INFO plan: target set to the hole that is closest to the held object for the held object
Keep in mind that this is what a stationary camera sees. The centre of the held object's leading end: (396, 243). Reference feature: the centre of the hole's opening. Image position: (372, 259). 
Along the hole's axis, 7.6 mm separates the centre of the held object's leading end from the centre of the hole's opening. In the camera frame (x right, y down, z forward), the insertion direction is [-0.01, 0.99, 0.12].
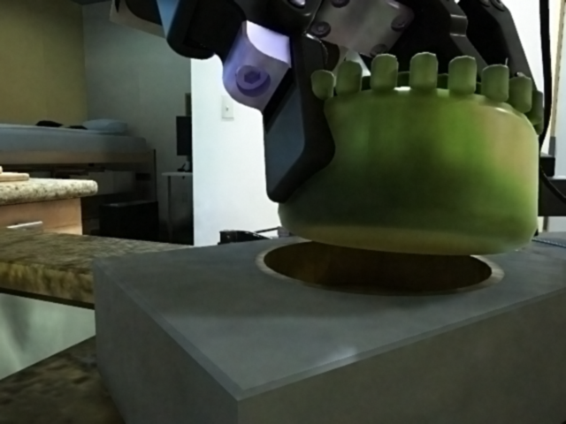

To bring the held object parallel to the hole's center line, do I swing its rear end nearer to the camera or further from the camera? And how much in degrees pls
17° nearer
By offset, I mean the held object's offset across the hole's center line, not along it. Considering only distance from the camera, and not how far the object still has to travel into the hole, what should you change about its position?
Move it farther from the camera
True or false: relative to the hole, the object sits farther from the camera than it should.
False
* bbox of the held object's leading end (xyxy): [281, 224, 528, 256]
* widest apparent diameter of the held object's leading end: 247 px
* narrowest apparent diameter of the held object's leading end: 27 px
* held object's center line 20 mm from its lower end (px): (401, 166)
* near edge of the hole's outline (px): (367, 291)
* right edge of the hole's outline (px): (489, 266)
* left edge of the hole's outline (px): (266, 253)
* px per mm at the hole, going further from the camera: 0.8
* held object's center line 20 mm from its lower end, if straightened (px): (400, 163)
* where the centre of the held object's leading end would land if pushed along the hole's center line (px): (395, 272)
